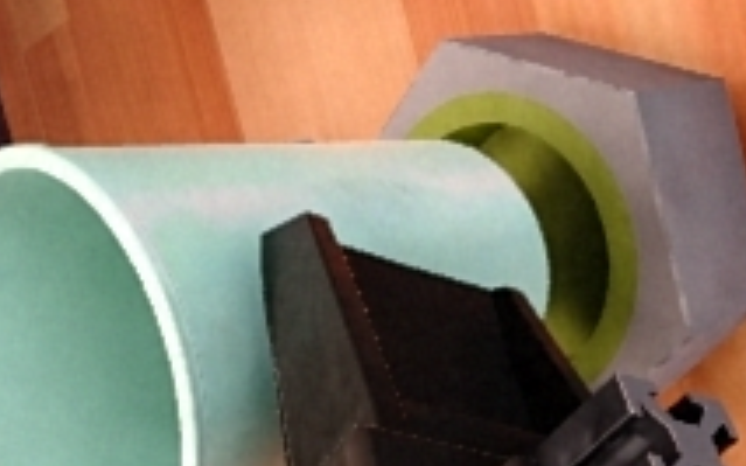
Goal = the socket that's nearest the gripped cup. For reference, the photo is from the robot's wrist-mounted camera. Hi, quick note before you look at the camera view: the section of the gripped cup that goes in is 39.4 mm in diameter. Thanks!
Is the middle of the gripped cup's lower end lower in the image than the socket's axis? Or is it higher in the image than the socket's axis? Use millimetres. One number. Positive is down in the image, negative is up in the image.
-0.5
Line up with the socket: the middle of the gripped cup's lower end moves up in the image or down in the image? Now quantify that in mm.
Down, 0.5 mm
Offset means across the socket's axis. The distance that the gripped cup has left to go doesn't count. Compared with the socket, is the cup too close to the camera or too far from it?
Too close
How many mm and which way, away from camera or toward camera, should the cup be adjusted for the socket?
2.4 mm away from the camera.
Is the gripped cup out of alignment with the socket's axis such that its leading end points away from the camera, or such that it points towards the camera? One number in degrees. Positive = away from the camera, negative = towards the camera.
+1
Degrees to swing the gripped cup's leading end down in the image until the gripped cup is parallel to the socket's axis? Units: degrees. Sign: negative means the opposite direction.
-1
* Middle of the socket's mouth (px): (494, 254)
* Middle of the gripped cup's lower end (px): (448, 264)
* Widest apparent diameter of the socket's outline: 262 px
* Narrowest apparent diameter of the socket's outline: 205 px
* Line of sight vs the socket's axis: 39°
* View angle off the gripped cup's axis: 40°
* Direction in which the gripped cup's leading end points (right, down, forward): [0.67, -0.20, 0.72]
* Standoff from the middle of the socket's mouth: 14.2 mm
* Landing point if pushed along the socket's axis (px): (505, 247)
